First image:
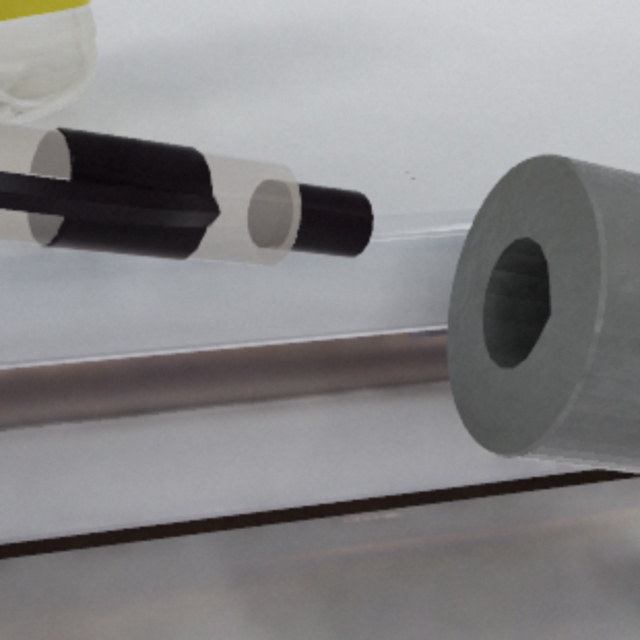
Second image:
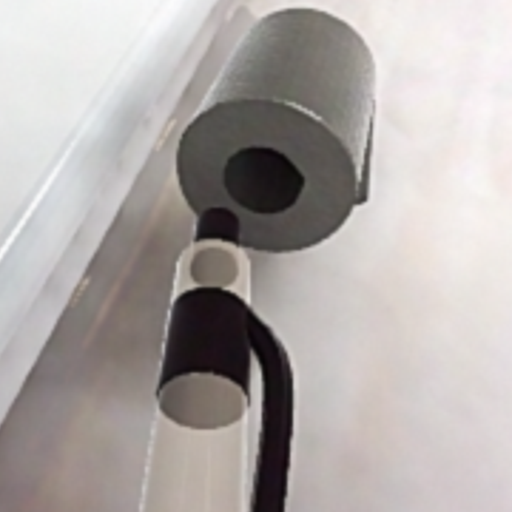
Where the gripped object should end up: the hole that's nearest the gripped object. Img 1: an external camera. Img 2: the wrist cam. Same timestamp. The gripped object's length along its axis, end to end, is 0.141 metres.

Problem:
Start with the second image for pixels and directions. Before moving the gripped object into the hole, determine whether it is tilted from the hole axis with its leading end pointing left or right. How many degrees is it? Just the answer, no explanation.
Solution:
Left, 11°
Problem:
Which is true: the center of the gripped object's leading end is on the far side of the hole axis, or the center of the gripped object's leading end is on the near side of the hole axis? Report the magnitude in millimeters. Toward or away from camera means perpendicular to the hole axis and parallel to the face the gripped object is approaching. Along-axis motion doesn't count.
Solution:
Near side, 3 mm
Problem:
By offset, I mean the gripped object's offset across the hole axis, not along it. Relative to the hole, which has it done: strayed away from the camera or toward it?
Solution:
toward
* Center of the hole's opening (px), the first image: (516, 303)
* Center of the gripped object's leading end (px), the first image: (356, 225)
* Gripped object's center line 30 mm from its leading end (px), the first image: (87, 191)
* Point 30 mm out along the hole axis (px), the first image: (261, 259)
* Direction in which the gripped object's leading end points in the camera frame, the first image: [0.81, 0.08, 0.59]
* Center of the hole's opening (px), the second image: (263, 181)
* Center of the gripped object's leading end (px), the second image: (218, 224)
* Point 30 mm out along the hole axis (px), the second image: (222, 292)
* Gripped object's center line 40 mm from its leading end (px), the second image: (197, 448)
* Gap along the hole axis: 20 mm
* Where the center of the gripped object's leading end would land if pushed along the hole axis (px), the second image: (246, 158)
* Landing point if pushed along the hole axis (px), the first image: (516, 255)
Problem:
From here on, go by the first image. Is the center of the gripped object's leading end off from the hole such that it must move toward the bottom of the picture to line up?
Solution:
Yes
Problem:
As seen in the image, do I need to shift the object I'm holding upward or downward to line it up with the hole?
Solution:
downward
